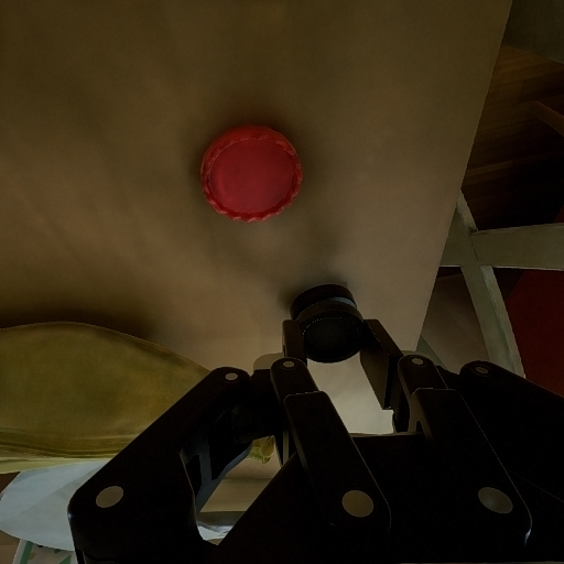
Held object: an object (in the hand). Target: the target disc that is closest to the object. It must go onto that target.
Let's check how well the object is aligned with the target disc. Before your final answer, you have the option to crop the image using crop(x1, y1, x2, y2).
crop(260, 250, 390, 380)
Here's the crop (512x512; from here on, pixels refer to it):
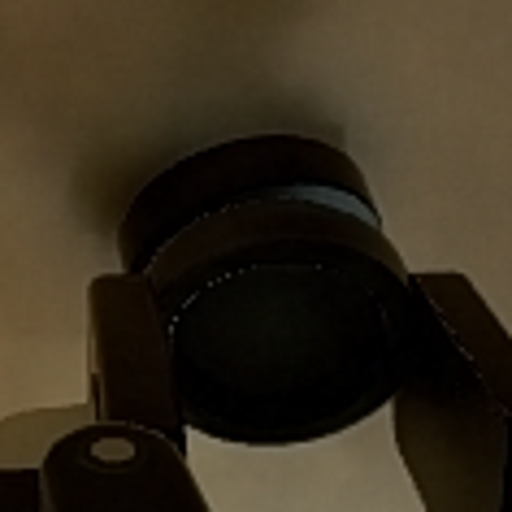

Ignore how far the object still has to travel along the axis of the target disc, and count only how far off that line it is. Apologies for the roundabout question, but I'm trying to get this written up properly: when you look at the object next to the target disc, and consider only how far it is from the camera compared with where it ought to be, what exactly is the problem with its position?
It's too close to the camera

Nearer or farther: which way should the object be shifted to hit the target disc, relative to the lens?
Farther

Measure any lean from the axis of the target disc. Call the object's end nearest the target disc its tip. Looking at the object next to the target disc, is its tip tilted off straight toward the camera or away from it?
Its tip is tilted off away from the camera.

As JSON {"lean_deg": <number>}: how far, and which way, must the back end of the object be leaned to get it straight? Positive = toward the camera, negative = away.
{"lean_deg": -15}

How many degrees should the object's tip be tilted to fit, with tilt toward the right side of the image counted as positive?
-6°

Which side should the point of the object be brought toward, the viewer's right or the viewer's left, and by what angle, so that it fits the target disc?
The viewer's left, 6°

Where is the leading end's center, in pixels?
[271, 304]

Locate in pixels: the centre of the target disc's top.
[257, 267]

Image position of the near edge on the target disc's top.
[232, 190]

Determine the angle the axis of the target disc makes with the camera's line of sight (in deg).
56

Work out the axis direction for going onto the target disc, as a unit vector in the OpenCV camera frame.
[-0.18, -0.73, 0.66]

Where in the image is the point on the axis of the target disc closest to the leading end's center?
[273, 319]

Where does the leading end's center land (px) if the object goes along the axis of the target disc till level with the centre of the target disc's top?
[254, 251]
